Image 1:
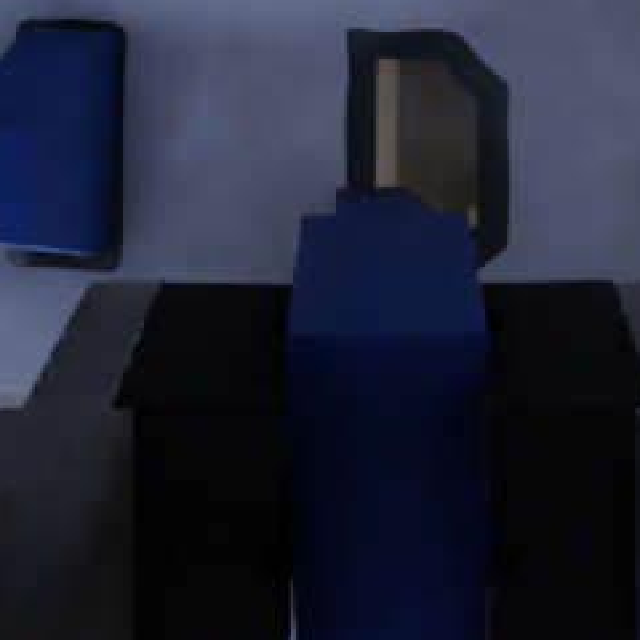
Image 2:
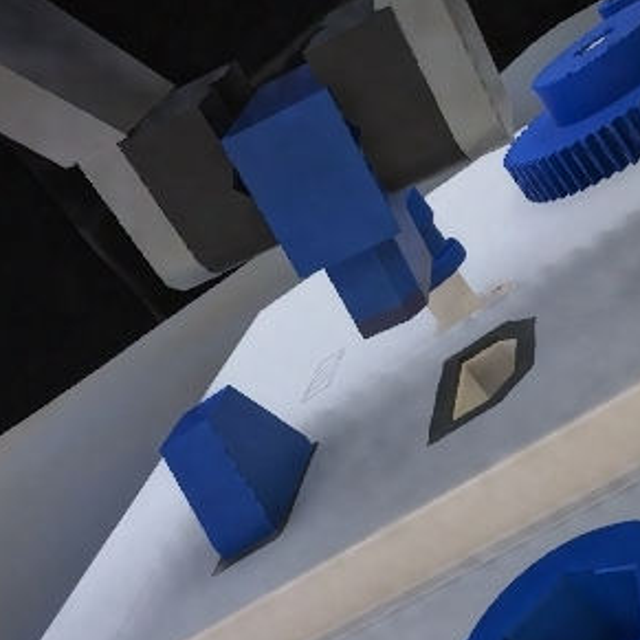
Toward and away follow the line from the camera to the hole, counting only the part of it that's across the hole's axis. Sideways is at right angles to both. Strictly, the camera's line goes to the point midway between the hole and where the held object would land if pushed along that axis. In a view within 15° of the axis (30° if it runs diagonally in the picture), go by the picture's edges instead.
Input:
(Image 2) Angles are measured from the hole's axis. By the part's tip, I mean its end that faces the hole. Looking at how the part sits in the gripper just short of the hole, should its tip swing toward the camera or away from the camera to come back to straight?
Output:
Its tip should swing 9° toward the camera.
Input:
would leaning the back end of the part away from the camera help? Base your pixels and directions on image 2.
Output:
yes
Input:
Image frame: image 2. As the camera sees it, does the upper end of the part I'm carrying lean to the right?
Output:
Yes
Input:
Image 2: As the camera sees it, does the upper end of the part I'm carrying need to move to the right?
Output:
No
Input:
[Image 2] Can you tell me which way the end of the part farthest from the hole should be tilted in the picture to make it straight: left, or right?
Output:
Left
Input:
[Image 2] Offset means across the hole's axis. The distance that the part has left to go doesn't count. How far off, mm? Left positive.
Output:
2 mm
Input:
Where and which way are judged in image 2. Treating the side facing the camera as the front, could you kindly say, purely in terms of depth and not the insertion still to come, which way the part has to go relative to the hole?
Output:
Toward the back
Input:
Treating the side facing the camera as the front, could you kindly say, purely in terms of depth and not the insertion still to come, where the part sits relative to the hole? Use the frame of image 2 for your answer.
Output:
In front of it
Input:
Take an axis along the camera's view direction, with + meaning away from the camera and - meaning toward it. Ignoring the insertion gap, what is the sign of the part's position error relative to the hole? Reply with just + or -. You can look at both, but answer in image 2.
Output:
-
